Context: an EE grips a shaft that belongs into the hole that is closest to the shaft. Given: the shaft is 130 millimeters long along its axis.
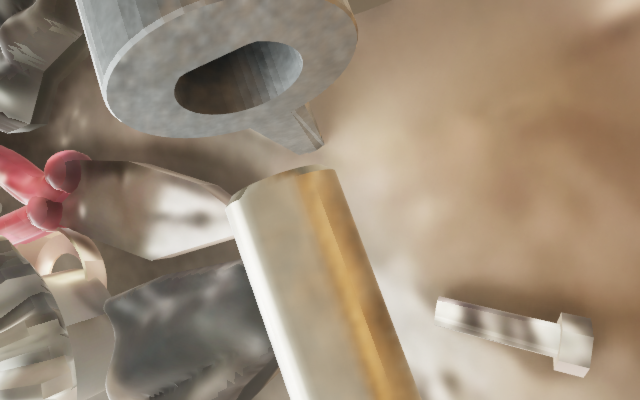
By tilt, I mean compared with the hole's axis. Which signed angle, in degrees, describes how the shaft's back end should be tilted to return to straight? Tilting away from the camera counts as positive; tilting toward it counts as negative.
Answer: -4°
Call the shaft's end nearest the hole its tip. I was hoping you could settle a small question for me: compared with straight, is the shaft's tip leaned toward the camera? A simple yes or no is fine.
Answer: Yes
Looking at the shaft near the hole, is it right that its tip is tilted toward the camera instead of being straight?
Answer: Yes
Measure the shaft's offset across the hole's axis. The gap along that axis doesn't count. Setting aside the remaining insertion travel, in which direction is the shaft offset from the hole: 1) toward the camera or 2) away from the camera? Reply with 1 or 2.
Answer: 2
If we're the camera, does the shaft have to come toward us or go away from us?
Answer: toward us
